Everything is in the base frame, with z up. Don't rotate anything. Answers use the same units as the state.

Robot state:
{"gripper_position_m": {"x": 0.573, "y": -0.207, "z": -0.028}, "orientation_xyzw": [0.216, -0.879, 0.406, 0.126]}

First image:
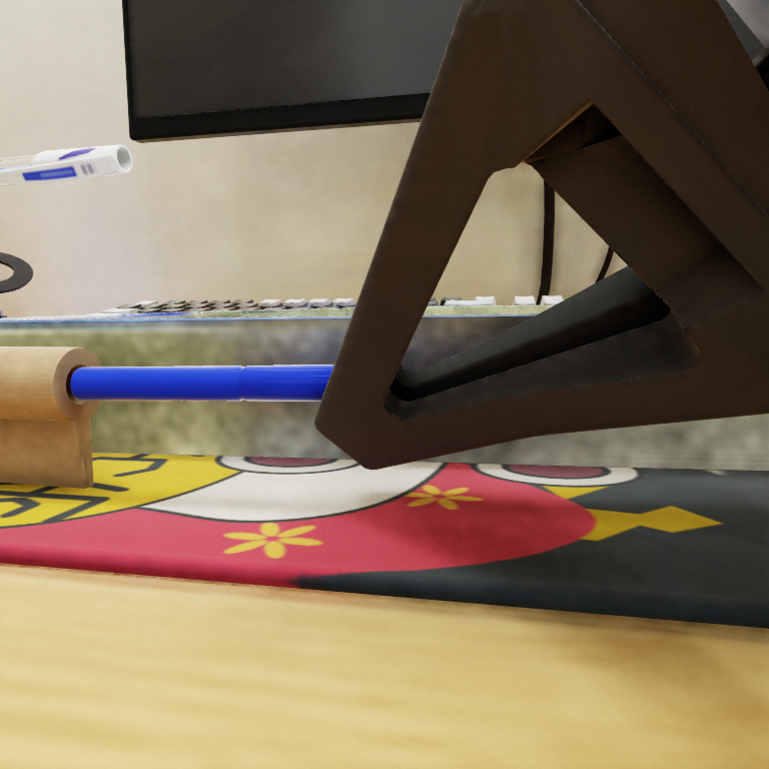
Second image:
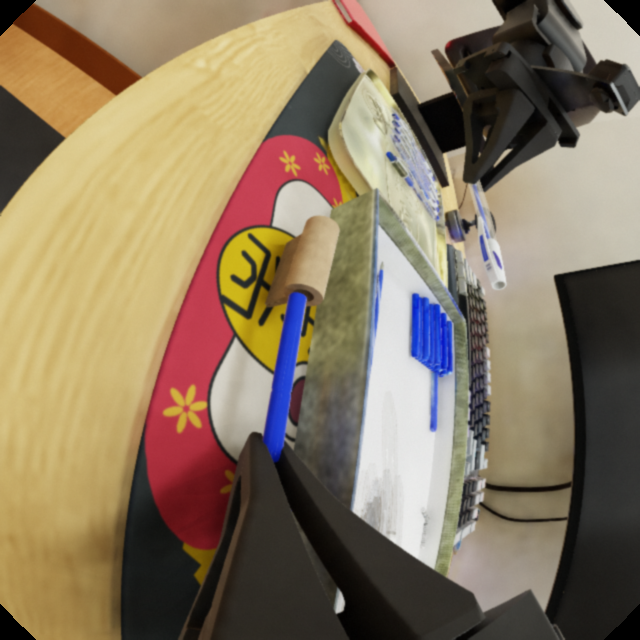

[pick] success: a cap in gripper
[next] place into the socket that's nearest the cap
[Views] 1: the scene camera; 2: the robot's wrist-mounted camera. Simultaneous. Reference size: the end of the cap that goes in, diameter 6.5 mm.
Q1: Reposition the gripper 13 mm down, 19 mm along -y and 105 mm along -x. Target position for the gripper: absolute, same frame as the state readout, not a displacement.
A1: {"x": 0.468, "y": -0.226, "z": -0.041}
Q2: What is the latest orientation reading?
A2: [0.216, -0.879, 0.406, 0.126]
